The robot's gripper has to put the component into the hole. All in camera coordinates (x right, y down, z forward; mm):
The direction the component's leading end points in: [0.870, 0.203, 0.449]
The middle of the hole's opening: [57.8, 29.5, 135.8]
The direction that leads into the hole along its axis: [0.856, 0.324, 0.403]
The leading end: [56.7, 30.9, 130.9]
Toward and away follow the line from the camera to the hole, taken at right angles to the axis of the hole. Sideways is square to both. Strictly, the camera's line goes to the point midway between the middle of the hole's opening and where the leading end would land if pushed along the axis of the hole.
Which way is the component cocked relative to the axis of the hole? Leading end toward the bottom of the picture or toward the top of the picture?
up
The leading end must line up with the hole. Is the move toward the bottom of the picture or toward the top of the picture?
up
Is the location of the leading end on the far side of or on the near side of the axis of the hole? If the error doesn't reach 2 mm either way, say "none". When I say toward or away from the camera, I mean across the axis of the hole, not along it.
near side
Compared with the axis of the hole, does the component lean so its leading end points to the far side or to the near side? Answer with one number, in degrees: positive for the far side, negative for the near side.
3
